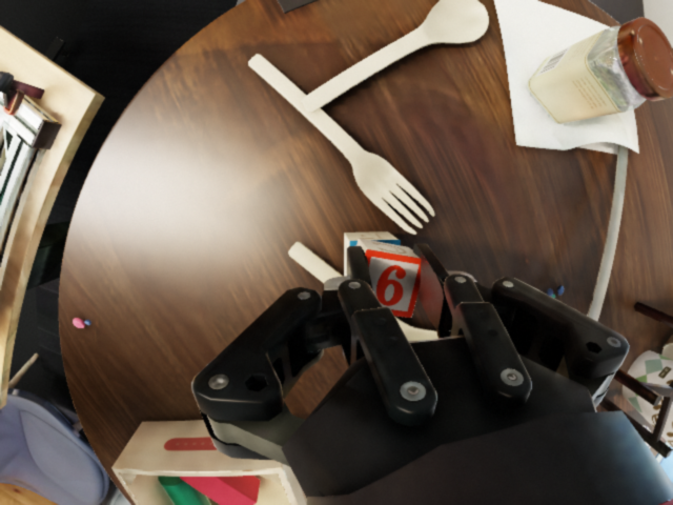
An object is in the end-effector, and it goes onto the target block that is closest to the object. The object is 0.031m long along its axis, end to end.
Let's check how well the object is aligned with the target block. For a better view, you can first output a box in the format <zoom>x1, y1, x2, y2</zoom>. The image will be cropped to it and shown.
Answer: <zoom>330, 210, 440, 320</zoom>
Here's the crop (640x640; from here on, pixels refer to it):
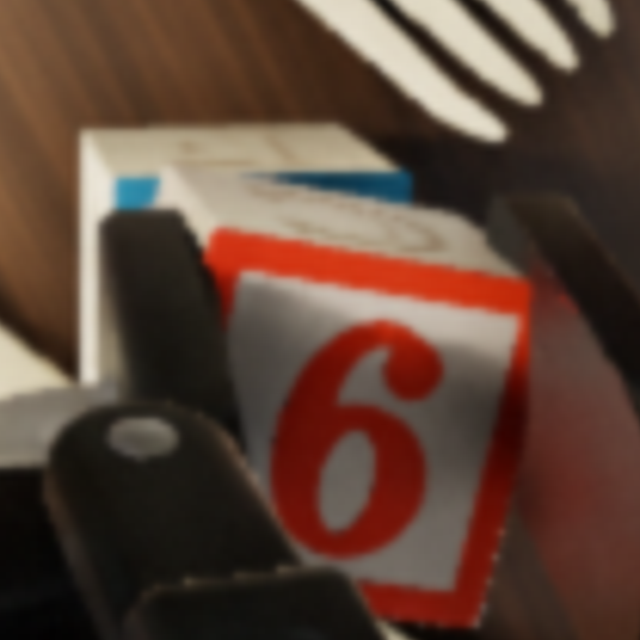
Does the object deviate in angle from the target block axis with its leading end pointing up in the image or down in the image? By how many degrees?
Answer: 1° up
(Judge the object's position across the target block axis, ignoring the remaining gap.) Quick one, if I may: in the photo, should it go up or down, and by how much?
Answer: Up, 1.0 mm
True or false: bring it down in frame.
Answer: False
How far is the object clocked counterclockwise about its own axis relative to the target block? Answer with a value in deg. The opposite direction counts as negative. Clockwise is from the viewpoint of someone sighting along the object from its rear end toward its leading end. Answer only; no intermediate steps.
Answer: -11
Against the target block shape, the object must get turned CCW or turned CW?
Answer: CCW
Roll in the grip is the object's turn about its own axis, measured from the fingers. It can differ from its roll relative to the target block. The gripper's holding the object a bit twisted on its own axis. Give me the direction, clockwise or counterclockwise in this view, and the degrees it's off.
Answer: Clockwise, 12°
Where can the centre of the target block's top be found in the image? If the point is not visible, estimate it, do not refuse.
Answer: [259, 321]
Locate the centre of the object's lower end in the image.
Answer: [282, 341]
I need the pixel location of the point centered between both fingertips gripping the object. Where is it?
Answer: [330, 304]
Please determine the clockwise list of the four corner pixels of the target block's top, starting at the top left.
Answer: [103, 177], [412, 170], [406, 458], [106, 469]
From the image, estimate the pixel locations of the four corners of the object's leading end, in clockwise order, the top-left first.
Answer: [162, 160], [462, 214], [393, 512], [102, 468]
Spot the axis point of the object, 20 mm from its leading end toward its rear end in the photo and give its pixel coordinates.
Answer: [321, 401]
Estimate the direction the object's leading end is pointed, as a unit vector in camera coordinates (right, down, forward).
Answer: [-0.05, -0.20, 0.98]
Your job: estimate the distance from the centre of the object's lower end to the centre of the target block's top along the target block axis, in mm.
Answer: 4.5
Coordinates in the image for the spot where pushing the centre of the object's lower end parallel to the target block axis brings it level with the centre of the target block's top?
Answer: [274, 330]
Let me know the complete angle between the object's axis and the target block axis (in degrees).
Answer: 1
